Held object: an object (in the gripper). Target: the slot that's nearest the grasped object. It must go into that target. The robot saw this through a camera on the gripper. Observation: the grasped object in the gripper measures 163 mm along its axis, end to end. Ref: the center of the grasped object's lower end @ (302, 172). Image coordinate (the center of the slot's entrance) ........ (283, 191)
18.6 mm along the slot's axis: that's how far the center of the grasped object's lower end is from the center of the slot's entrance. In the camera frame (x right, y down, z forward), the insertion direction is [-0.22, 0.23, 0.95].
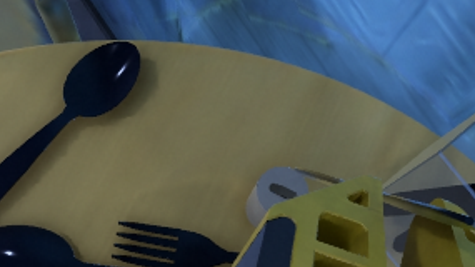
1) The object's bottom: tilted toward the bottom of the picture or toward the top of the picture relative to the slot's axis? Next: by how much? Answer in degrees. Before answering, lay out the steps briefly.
Bottom at (302, 172)
50 mm back along its center line: (329, 180)
If it were straight, that would be at (335, 132)
The difference has a component of 45.8 px toward the bottom of the picture
At about 2.47 px/mm, that's 45.8 / 2.47 = 18.5 mm
Its top leans asin(18.5 / 50) = 22° that way, so its bottom points toward the top of the picture
Answer: up, 22°

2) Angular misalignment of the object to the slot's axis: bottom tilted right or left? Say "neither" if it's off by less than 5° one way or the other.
neither

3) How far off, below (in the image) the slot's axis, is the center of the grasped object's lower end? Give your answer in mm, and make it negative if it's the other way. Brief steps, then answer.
Bottom at (302, 172), slot at (283, 191)
Gap along the axis ≈ 18.6 mm
Pushed straight in, it lands at (293, 183)
Its miss has a component of 8.7 px toward the top of the picture
Scale that way ≈ 1.9 px/mm
Offset = 8.7 / 1.9 = 4.6 mm
Answer: -4.6
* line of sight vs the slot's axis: 20°
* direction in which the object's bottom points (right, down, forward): [-0.17, -0.15, 0.98]
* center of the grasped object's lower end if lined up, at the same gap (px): (291, 181)
